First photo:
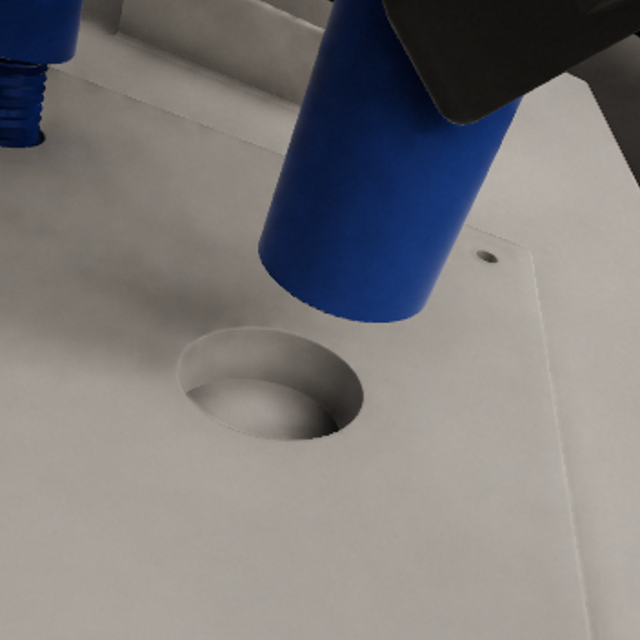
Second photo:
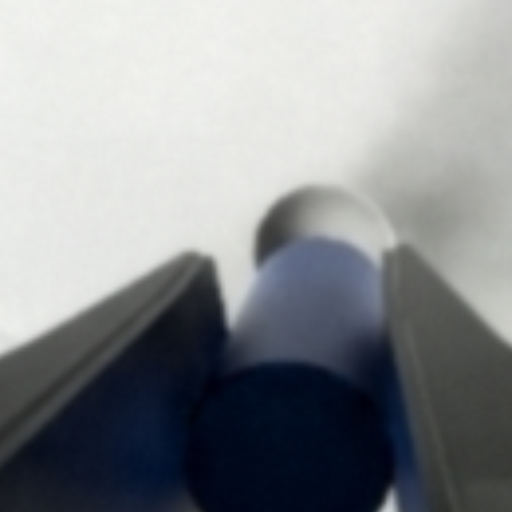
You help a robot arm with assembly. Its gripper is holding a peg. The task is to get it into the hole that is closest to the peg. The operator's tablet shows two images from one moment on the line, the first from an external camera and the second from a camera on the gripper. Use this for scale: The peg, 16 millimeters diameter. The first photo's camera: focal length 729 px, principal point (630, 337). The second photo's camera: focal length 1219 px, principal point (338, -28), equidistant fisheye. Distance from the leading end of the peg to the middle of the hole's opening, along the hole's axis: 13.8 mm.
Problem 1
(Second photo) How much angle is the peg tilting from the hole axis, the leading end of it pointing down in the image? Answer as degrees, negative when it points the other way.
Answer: 1
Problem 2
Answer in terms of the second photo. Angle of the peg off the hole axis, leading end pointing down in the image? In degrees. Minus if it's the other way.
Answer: 1
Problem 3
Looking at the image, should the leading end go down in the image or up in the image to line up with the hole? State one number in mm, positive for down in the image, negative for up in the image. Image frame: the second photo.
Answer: -3.0
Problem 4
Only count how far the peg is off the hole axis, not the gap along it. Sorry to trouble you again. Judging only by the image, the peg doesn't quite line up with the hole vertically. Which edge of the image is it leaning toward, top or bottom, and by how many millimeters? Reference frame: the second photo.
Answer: Bottom, 3.0 mm
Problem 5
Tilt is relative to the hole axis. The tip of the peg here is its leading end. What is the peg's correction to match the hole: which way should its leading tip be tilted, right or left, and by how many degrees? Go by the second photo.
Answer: Left, 3 degrees
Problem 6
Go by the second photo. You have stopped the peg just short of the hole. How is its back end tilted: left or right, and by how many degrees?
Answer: Left, 3°
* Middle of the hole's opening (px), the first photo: (276, 379)
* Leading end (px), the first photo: (347, 272)
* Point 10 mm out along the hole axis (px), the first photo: (303, 300)
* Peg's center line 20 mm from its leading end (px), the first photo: (419, 85)
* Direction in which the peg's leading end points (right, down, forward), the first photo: [-0.49, 0.74, 0.46]
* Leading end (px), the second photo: (319, 305)
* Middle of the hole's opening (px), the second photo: (324, 253)
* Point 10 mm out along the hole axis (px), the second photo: (325, 272)
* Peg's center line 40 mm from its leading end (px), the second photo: (295, 423)
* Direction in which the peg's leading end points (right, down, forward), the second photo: [0.03, 0.03, 1.00]
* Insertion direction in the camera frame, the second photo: [-0.02, 0.01, 1.00]
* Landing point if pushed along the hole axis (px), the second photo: (319, 276)
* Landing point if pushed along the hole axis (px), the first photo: (307, 380)
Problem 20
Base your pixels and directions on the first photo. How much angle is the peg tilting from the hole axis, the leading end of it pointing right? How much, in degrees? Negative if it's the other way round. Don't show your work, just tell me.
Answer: -1
